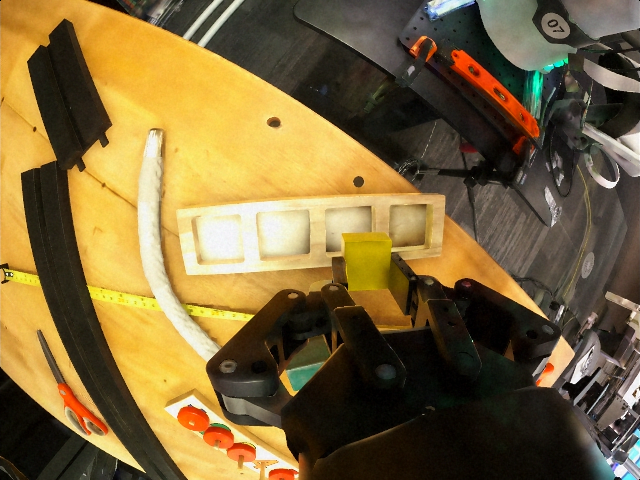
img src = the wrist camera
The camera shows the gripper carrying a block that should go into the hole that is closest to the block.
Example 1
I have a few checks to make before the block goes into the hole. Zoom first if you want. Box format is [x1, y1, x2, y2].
[280, 180, 410, 310]
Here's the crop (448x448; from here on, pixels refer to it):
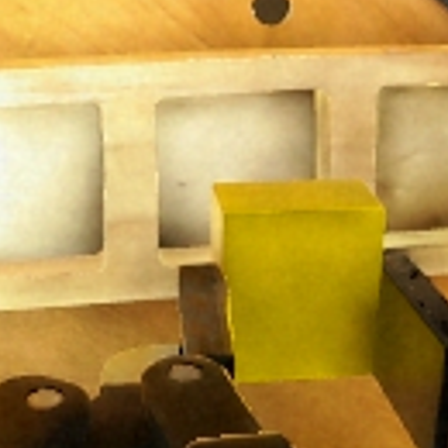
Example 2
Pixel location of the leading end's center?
(285,262)
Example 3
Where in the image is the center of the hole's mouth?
(244,178)
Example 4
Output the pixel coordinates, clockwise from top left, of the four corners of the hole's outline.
(152,96), (329,87), (328,253), (159,267)
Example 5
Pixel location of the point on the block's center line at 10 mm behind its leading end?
(295,283)
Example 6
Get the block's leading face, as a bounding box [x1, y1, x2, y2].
[210, 177, 362, 343]
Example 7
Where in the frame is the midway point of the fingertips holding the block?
(293,302)
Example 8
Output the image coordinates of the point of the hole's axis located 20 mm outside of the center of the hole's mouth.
(266,199)
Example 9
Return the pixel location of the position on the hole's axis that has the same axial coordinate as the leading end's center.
(288,220)
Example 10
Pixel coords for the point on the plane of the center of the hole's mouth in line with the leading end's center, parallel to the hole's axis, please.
(242,213)
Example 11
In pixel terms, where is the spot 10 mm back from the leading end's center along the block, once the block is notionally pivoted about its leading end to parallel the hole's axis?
(300,279)
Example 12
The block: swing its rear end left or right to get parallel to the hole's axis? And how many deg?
4 deg right
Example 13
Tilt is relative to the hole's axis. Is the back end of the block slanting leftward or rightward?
It slants leftward.
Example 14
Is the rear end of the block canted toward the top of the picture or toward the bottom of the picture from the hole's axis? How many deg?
4 deg down
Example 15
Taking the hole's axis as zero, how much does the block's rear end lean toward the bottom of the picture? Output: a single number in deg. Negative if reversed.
4
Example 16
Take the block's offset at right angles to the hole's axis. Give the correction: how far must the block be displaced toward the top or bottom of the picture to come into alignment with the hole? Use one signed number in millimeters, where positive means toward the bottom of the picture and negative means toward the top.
-8.1 mm
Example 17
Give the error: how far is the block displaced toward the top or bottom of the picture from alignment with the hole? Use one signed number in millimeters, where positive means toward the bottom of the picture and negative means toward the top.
+8.1 mm
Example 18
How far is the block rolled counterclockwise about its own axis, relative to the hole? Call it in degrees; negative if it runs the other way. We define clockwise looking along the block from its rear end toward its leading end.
-1
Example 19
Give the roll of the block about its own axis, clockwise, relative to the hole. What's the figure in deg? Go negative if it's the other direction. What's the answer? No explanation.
1
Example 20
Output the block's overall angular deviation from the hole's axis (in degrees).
6
